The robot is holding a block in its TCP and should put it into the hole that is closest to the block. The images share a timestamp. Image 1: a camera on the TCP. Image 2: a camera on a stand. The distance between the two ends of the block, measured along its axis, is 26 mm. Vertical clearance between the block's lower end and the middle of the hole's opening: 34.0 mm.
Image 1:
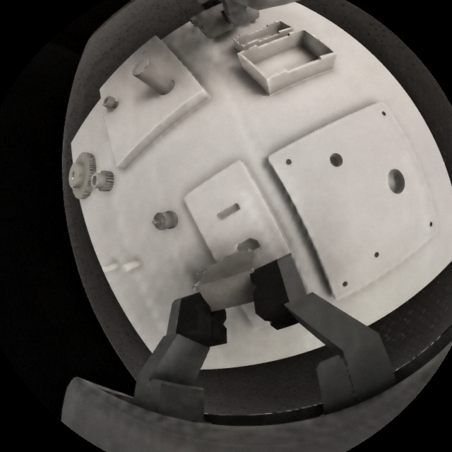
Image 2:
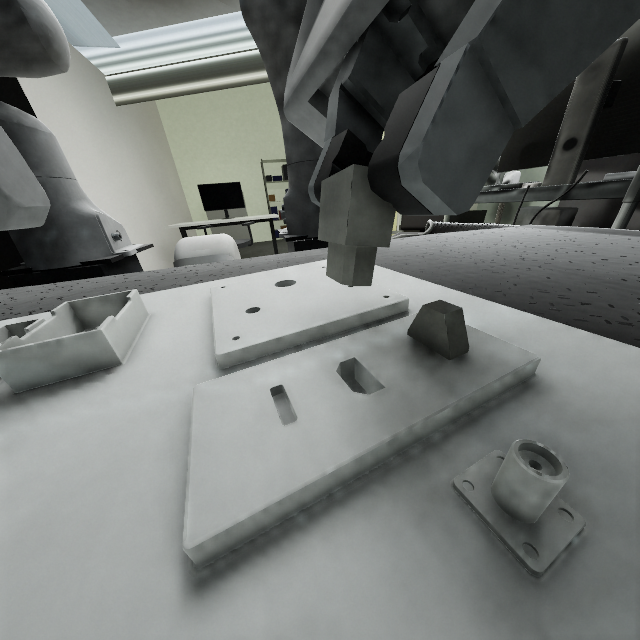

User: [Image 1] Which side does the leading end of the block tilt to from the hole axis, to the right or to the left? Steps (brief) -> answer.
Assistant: Leading end at (239, 260)
20 mm back along its center line: (233, 283)
If it were straight, that would be at (226, 276)
The difference has a component of 6.4 px to the right
At about 2.62 px/mm, that's 6.4 / 2.62 = 2.4 mm
Its back end leans asin(2.4 / 20) = 7° that way, so its leading end points to the left
So: Left
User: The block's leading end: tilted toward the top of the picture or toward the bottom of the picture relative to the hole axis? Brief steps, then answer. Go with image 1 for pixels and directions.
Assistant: Leading end at (239, 260)
20 mm back along its center line: (233, 283)
If it were straight, that would be at (226, 276)
The difference has a component of 6.8 px toward the bottom of the picture
At about 2.44 px/mm, that's 6.8 / 2.44 = 2.8 mm
Its back end leans asin(2.8 / 20) = 8° that way, so its leading end points toward the top of the picture
So: Up
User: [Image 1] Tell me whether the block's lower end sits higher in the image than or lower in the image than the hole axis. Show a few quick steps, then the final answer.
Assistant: Leading end at (239, 260), hole at (246, 248)
Gap along the axis ≈ 34.0 mm
Pushed straight in, it lands at (251, 244)
Its miss has a component of 4.2 px toward the top of the picture
Scale that way ≈ 1.48 px/mm
Offset = 4.2 / 1.48 = 2.8 mm
So: Higher
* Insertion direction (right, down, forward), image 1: [0.30, -0.12, 0.95]
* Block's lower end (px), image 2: (345, 279)
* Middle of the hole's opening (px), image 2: (356, 375)
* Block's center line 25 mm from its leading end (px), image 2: (356, 183)
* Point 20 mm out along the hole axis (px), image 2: (356, 326)
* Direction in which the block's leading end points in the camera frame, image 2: [-0.07, 0.93, 0.36]
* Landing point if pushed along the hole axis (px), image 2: (348, 368)
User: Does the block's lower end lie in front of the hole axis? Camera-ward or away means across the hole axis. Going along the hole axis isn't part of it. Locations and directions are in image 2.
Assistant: No
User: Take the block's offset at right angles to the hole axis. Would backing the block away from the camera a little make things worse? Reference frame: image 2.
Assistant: Yes
